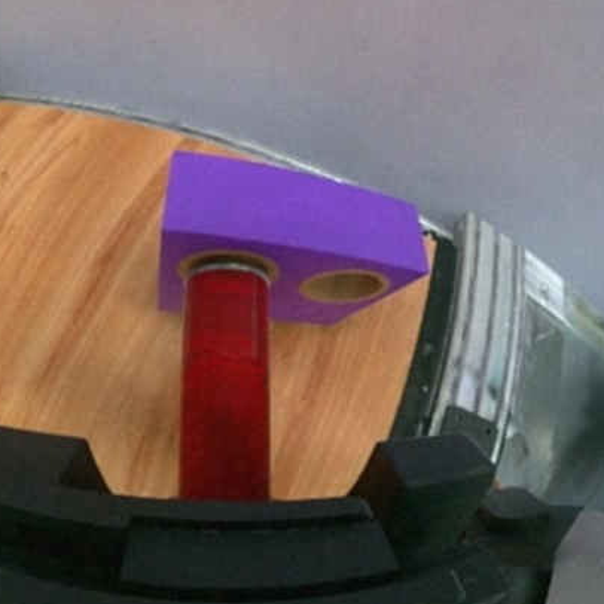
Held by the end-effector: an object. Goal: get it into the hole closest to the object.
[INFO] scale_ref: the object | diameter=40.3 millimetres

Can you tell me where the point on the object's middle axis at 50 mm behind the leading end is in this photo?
(225, 388)
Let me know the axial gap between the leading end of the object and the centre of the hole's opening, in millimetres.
4.9 mm
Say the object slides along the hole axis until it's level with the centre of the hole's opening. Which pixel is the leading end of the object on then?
(227, 272)
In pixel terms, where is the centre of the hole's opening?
(228, 273)
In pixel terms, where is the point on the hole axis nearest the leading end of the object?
(228, 282)
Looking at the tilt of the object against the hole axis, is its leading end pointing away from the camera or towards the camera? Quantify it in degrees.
Away, 3°
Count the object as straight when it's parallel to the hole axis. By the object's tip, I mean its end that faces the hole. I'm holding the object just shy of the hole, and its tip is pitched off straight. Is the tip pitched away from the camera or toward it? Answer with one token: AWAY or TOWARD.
AWAY
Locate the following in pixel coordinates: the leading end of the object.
(227, 282)
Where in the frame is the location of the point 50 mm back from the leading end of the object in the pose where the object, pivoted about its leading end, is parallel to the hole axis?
(223, 388)
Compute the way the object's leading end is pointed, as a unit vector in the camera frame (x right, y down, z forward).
[0.01, -0.96, 0.29]
